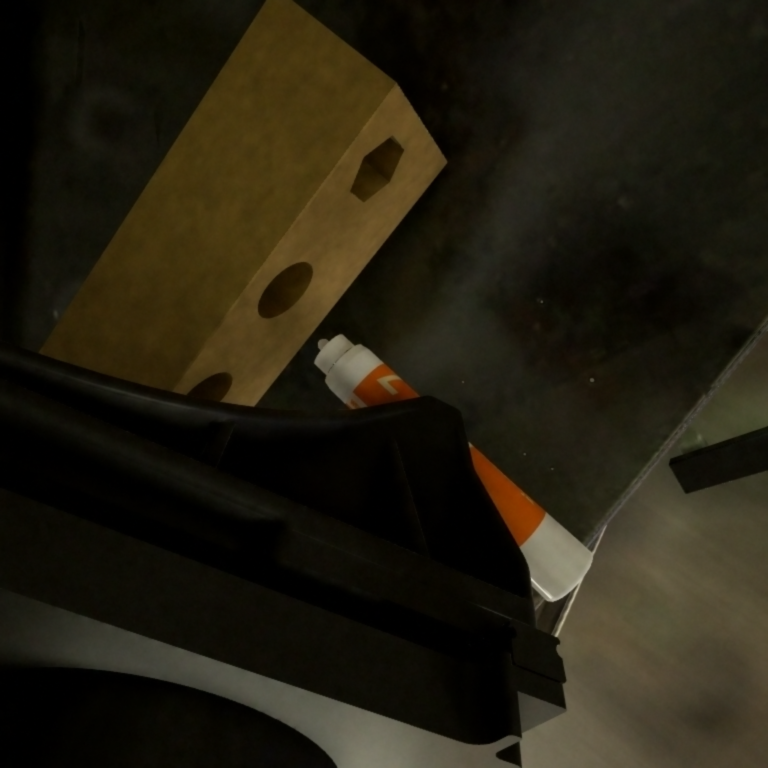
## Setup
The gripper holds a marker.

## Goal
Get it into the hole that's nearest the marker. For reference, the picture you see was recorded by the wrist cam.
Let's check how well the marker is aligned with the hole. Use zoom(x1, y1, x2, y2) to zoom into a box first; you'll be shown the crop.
zoom(210, 190, 440, 420)
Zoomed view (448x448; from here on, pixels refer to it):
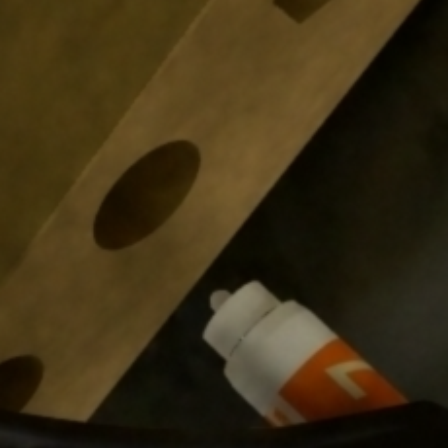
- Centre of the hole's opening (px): (148, 196)
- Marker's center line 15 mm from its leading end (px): (280, 357)
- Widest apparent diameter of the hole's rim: 140 px
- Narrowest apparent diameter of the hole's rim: 64 px
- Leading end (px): (213, 293)
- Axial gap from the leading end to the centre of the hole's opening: 0.020 m
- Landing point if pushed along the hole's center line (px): (131, 214)
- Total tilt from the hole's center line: 4°
